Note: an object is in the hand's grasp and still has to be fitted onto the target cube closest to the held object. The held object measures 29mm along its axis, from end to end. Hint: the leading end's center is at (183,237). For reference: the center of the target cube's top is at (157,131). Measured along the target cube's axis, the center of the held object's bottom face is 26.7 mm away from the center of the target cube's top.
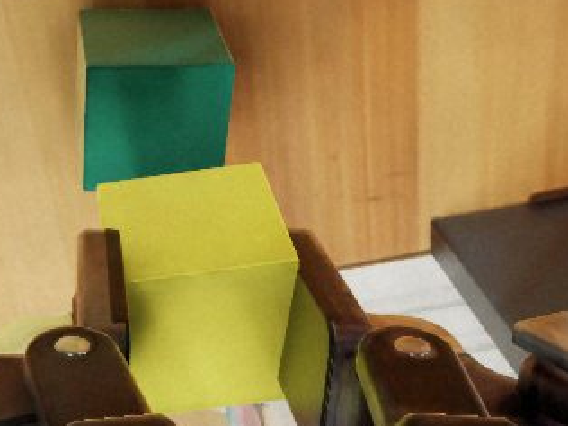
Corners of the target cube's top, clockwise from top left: (85,65), (237,64), (222,191), (82,193)
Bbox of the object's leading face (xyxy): [95, 160, 265, 308]
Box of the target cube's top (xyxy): [82, 64, 237, 193]
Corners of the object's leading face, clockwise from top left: (95,182), (260,160), (265,288), (114,308)
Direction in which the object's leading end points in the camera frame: [-0.03, -0.53, 0.85]
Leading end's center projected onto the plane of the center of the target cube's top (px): (164,162)
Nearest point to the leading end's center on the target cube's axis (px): (175,204)
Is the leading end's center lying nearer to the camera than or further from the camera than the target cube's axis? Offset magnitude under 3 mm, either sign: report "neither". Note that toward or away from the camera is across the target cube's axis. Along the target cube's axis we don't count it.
Further
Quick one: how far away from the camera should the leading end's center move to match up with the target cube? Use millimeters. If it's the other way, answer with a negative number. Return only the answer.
-7.6
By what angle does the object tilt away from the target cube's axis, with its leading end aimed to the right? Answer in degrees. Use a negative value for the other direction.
0
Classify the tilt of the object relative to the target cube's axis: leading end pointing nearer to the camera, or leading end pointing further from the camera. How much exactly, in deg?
Further, 1°
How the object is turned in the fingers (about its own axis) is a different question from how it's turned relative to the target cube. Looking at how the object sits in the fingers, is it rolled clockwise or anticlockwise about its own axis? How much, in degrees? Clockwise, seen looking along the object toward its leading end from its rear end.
Anticlockwise, 9°
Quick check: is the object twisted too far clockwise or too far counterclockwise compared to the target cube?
counterclockwise
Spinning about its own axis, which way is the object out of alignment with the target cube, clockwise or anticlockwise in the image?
It's out anticlockwise.
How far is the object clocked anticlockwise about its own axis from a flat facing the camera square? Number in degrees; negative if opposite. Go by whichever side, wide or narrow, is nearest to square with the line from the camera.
-7
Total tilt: 1°
